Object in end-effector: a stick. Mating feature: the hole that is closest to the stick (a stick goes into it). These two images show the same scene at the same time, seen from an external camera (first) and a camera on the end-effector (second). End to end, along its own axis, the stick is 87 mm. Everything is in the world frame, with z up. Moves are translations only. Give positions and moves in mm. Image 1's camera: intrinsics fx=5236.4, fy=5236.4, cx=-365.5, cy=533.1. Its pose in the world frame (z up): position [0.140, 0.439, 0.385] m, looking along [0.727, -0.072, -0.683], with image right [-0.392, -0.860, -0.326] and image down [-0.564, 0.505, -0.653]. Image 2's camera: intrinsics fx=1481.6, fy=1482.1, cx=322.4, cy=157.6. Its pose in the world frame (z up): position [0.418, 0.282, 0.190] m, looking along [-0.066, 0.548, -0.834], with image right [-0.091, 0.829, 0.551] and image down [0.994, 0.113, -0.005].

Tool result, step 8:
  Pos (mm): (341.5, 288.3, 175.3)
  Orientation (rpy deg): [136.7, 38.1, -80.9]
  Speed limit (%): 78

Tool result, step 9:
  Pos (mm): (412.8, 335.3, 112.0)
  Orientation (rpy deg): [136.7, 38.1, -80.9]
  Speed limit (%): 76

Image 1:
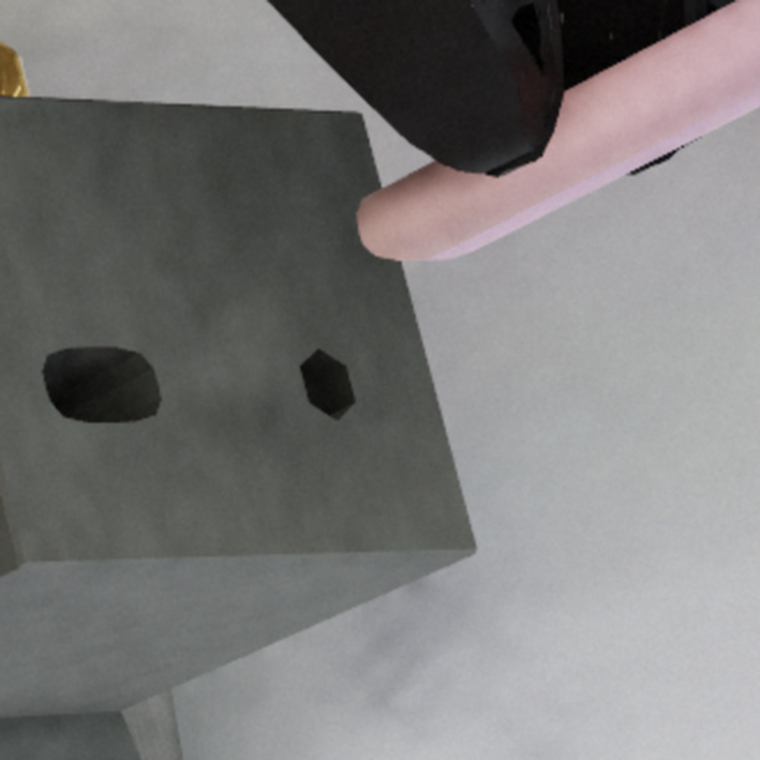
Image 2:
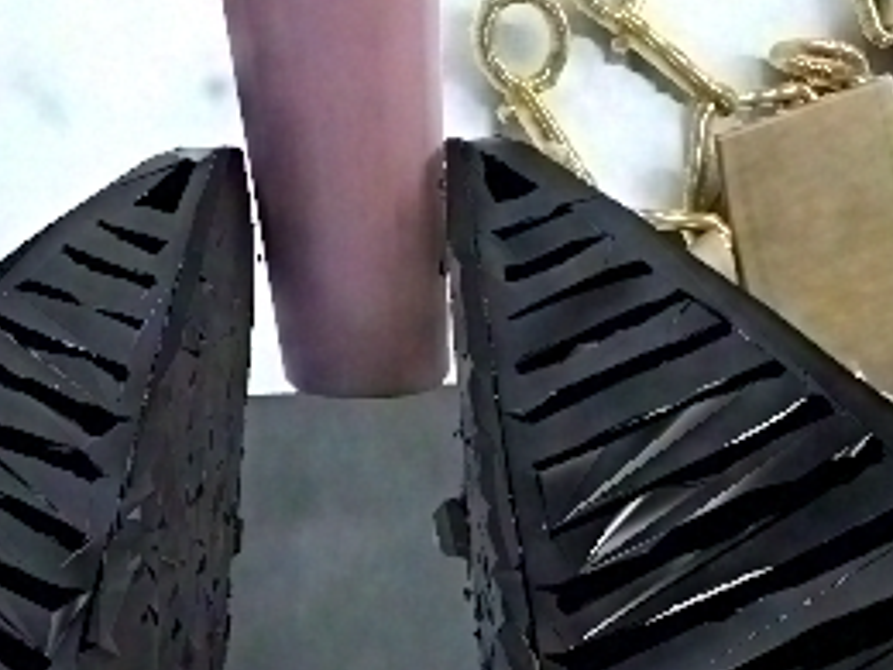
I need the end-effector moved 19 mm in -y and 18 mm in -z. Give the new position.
(412.8, 316.3, 94.0)
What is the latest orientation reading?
[136.7, 38.1, -80.9]
